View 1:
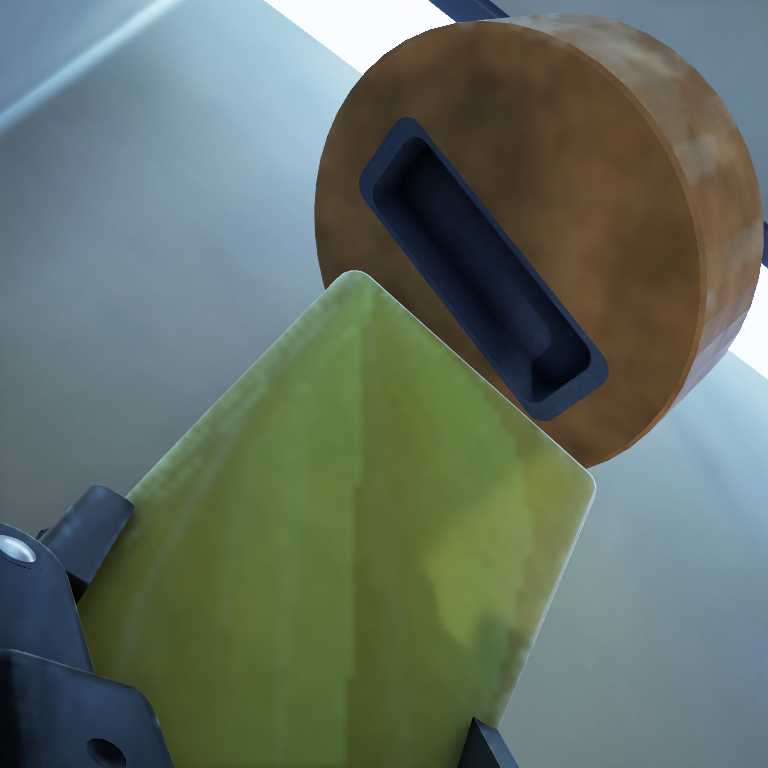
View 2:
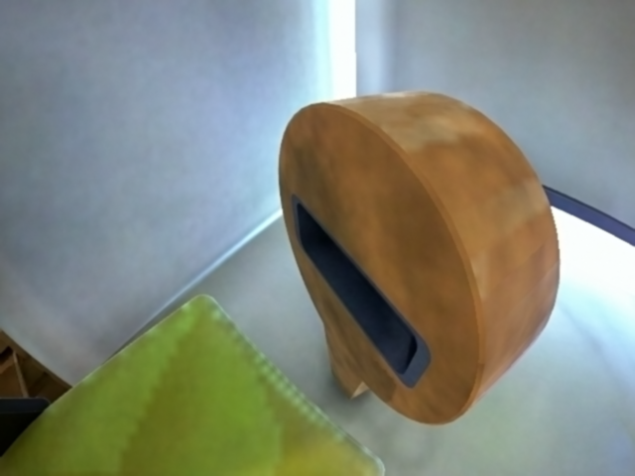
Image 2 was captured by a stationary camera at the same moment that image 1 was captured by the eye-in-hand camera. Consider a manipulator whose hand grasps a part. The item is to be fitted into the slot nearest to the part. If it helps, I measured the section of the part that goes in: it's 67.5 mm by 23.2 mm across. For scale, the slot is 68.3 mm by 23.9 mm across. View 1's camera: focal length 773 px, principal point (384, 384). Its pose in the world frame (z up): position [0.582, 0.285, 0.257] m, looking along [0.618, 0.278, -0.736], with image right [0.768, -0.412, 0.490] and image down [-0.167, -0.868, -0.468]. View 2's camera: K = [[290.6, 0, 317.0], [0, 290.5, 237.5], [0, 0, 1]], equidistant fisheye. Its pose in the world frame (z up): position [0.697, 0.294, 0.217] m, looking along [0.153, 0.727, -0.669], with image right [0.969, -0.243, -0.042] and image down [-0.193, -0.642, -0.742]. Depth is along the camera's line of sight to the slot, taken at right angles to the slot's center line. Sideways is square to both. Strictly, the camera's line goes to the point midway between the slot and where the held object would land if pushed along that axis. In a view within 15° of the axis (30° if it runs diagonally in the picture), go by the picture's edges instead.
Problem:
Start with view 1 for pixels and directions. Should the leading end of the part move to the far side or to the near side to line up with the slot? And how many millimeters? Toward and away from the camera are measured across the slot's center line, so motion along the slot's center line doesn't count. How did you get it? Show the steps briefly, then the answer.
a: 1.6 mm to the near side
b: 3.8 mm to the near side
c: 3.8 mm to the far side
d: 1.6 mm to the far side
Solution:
View 1: leading end at (455, 393), slot at (474, 272)
View 2: leading end at (286, 381), slot at (343, 280)
Let g be the gap along the axis, d the offset away from view 1's camera, and s the offset downward in view 1
s ≈ 21.6 mm
In view 1 it looks 14.2 mm out along the axis: 0.62 g + 0.78 d - 0.07 s = 14.2
In view 2 it looks 24.1 mm out along the axis: 0.94 g + 0.32 d - 0.14 s = 24.1
Solving: g = 30.2 mm, d = -3.8 mm
=> c
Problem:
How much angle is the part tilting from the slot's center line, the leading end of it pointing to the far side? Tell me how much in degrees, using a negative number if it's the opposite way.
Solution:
1
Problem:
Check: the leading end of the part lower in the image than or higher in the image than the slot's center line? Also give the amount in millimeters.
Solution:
Lower, 21.6 mm
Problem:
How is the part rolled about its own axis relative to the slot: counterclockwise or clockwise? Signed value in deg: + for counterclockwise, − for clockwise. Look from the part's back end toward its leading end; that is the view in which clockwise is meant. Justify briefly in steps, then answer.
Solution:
Across its leading end, its midline runs from (337, 289) to (569, 494)
Matched to the slot, that would run from (336, 291) to (571, 493)
So it's rolled about 1° clockwise
=> -1
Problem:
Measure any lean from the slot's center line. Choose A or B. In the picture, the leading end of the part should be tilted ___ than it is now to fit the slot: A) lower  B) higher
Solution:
A
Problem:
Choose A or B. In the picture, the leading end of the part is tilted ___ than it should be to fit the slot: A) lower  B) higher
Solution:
B
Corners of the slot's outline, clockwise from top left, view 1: (414, 128), (598, 360), (531, 409), (367, 195)
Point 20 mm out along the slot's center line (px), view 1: (423, 296)
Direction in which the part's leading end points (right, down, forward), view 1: [0.47, -0.61, 0.64]
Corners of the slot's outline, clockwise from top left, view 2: (295, 198), (421, 342), (401, 378), (301, 245)
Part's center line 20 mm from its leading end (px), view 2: (227, 429)
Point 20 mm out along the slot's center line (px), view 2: (287, 305)
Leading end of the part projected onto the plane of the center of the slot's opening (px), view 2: (384, 330)
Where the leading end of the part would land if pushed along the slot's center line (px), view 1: (531, 344)
